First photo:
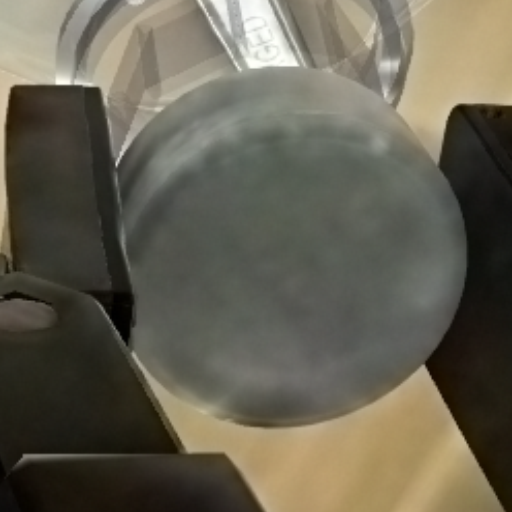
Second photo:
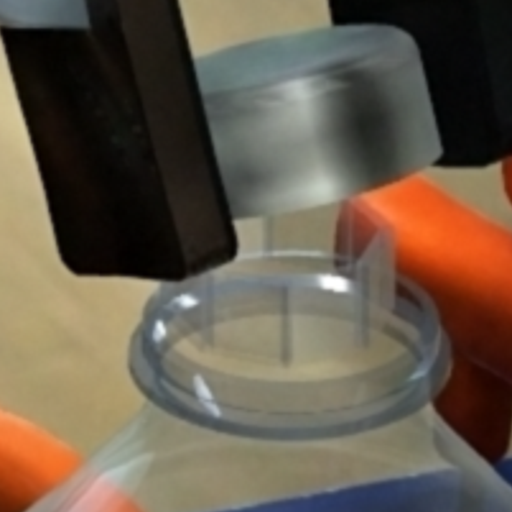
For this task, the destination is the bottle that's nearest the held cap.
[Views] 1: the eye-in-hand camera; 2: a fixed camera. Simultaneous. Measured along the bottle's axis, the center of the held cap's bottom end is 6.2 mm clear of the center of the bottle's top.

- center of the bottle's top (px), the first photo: [251, 145]
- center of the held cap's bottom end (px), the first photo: [266, 222]
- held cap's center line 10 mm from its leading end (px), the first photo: [288, 282]
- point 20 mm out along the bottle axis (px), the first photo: [286, 334]
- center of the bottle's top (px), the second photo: [278, 232]
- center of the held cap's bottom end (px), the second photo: [301, 179]
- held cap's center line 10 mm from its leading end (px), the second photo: [278, 74]
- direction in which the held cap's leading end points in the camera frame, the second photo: [0.22, 0.96, 0.17]
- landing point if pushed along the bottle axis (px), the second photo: [301, 239]
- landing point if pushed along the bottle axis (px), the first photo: [255, 167]
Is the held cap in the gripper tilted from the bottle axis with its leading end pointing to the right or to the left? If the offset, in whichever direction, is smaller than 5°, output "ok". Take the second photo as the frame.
right
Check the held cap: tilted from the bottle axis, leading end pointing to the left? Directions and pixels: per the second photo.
no
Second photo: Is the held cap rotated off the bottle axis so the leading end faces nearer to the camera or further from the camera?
nearer
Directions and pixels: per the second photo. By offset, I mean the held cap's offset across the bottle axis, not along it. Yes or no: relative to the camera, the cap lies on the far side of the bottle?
No
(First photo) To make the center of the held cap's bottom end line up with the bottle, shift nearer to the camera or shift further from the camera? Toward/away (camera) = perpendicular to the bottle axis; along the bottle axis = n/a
nearer
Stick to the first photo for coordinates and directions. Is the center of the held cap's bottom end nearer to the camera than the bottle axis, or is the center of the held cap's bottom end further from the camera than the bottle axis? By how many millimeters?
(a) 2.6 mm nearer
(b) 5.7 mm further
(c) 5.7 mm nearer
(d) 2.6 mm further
d
